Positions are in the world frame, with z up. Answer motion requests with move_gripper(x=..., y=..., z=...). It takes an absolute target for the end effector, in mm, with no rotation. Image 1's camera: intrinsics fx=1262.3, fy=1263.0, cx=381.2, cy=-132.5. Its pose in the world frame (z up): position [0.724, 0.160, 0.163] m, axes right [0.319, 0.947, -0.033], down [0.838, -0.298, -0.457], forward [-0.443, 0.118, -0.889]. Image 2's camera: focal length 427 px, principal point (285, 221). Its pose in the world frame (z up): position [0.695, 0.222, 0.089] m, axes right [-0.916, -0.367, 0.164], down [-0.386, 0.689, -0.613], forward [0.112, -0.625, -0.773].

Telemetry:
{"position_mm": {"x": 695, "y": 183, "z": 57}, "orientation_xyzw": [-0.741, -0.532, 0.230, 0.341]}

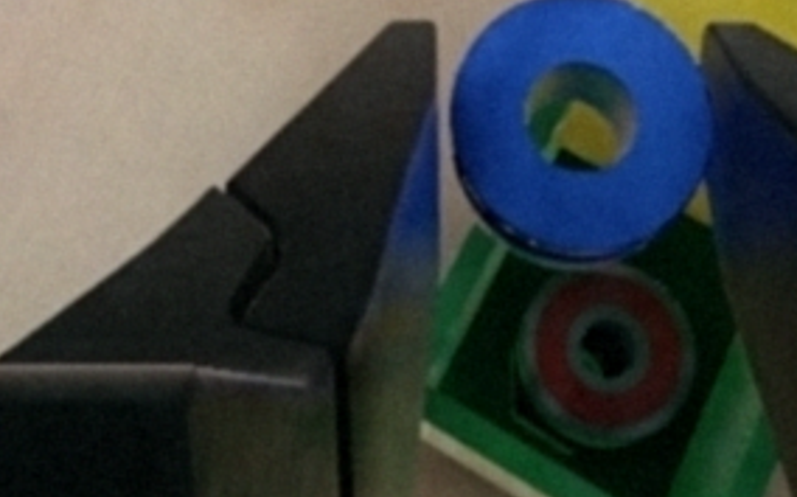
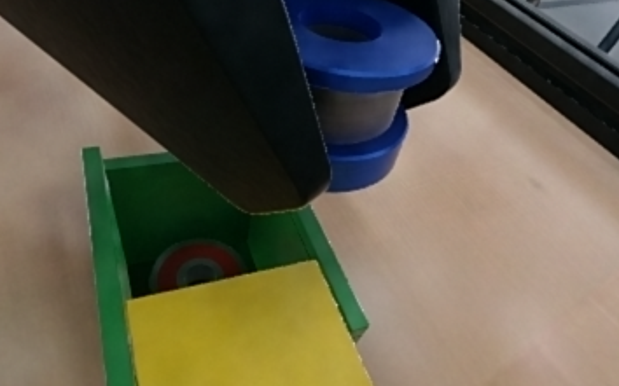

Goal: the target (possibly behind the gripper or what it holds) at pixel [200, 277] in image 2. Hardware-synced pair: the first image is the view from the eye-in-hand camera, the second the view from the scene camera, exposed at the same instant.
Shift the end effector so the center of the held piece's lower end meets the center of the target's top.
move_gripper(x=709, y=186, z=18)
